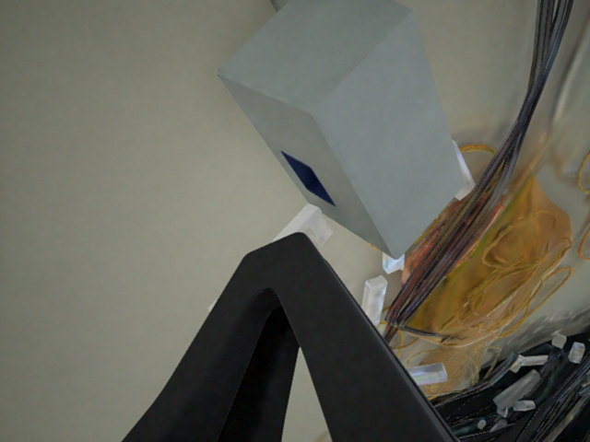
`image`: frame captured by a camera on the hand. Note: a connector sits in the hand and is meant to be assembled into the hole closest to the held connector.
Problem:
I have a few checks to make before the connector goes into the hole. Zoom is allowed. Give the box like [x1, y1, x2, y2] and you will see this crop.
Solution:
[260, 130, 410, 280]
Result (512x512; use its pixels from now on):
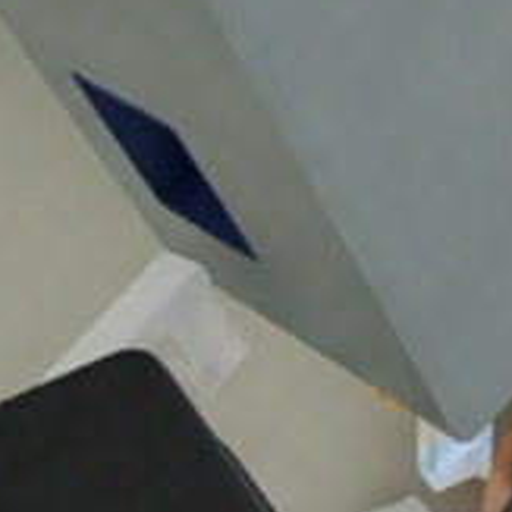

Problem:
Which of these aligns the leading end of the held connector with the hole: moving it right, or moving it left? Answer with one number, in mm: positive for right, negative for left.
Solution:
-7.6

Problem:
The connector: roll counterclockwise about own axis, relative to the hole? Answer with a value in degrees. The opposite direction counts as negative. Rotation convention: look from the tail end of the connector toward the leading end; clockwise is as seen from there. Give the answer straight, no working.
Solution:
16

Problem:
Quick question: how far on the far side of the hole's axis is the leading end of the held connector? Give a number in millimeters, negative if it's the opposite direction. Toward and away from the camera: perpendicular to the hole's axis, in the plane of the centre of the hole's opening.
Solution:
5.3

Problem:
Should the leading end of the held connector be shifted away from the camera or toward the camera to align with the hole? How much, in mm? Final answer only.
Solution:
toward, 5.3 mm
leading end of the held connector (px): (214, 295)
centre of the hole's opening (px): (166, 169)
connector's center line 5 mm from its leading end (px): (162, 351)
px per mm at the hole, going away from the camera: 3.8
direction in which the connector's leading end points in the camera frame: [0.68, -0.71, 0.17]
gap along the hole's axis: 2.6 mm
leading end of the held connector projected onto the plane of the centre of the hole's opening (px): (241, 267)
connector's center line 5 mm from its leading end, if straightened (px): (161, 352)
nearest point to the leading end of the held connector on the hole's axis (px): (137, 199)
